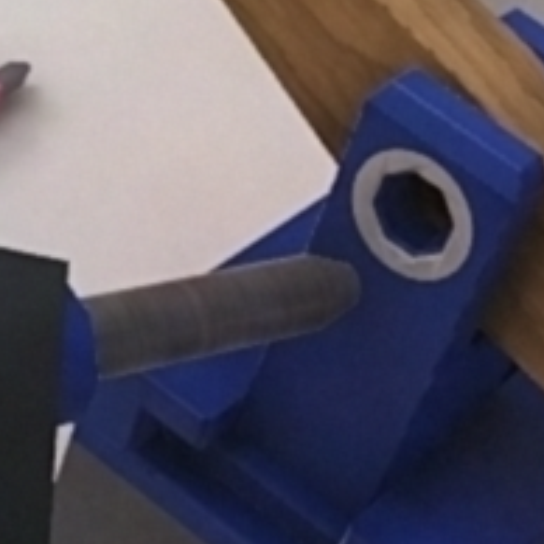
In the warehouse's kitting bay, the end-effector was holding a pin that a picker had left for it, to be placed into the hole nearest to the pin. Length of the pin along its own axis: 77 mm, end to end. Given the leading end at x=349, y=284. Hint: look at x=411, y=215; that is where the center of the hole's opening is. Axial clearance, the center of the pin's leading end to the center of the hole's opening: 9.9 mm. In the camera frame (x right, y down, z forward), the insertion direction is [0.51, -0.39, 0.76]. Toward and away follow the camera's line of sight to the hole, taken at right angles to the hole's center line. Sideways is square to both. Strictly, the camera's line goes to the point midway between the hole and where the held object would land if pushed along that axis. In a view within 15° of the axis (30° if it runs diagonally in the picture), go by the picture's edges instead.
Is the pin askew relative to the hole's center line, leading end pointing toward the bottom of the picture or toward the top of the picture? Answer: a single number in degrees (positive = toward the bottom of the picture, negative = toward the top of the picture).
19

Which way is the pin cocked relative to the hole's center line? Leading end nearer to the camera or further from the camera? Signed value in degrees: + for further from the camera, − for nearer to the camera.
-8

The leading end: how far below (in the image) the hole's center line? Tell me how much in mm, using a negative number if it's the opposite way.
2.0

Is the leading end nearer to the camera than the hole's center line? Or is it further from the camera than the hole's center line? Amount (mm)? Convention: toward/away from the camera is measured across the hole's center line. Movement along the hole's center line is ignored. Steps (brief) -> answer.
Leading end at x=349, y=284, hole at x=411, y=215
Gap along the axis ≈ 9.9 mm
Pushed straight in, it lands at x=399, y=247
Its miss has a component of 28.6 px further from the camera
Scale that way ≈ 7.01 px/mm
Offset = 28.6 / 7.01 = 4.1 mm
So: Further, 4.1 mm

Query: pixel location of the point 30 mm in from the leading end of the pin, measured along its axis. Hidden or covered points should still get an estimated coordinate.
x=98, y=336

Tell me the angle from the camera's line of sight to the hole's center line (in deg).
41 degrees

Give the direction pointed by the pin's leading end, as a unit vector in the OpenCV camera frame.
[0.75, -0.15, 0.64]

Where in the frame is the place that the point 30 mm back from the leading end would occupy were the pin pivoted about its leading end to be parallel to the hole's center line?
x=169, y=417
